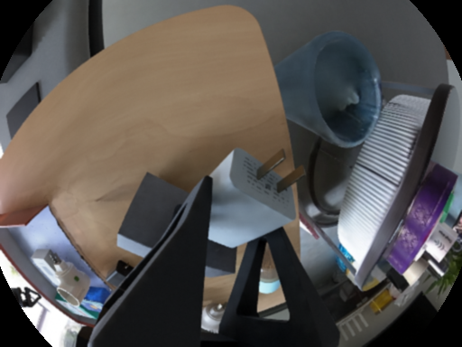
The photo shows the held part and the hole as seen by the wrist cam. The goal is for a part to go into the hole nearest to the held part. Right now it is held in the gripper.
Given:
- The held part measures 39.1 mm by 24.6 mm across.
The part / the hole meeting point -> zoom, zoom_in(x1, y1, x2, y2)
zoom_in(120, 117, 350, 347)
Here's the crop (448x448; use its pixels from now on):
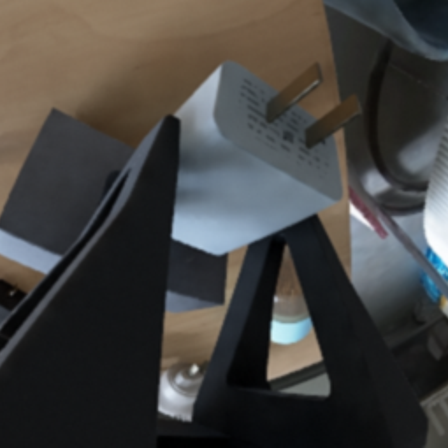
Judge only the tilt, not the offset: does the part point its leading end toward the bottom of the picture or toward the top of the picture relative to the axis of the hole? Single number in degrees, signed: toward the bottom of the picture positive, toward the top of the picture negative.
0
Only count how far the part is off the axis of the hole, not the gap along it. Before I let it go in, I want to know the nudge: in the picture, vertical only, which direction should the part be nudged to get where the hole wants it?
Up
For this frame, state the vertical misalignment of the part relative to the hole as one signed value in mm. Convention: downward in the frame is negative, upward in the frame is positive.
-2.2 mm
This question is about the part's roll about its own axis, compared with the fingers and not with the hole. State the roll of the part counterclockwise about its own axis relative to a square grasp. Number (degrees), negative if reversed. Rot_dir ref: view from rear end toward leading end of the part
-1
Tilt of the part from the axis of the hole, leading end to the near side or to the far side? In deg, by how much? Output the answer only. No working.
0°
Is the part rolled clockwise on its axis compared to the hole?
Yes
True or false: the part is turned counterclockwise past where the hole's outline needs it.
False
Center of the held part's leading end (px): (180, 205)
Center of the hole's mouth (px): (151, 217)
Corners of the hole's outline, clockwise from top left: (110, 166), (201, 205), (194, 264), (91, 229)
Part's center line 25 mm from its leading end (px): (227, 173)
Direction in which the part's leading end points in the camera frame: [-0.58, 0.54, 0.61]
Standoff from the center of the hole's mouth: 17.5 mm
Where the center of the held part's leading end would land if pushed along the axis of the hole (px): (156, 221)
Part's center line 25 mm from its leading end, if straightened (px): (226, 174)
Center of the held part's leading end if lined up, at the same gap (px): (175, 200)
